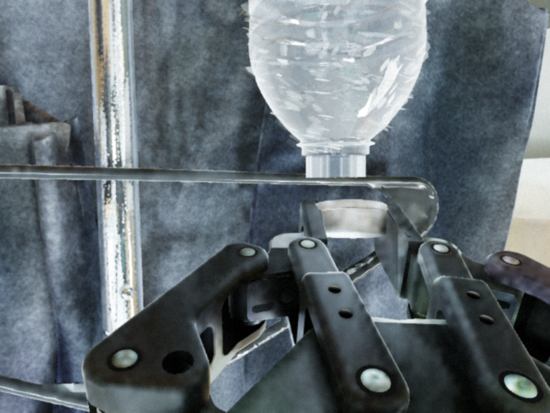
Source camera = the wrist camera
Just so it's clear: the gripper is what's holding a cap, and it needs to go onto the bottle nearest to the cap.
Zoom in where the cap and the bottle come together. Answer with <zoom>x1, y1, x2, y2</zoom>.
<zoom>290, 130, 440, 280</zoom>
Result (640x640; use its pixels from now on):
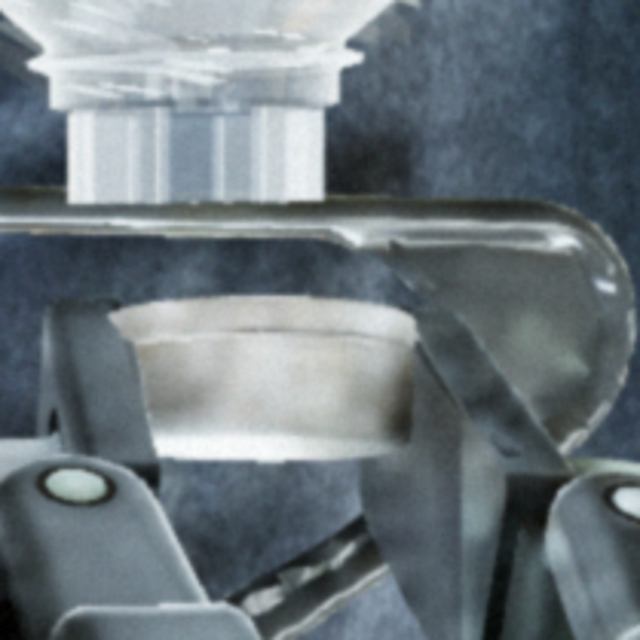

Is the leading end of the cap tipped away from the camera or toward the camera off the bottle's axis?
Away
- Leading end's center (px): (255, 321)
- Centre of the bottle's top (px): (192, 202)
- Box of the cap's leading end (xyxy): [101, 295, 413, 343]
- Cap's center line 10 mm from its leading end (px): (255, 428)

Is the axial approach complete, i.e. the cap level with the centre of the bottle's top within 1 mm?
No
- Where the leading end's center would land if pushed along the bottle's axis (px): (255, 201)
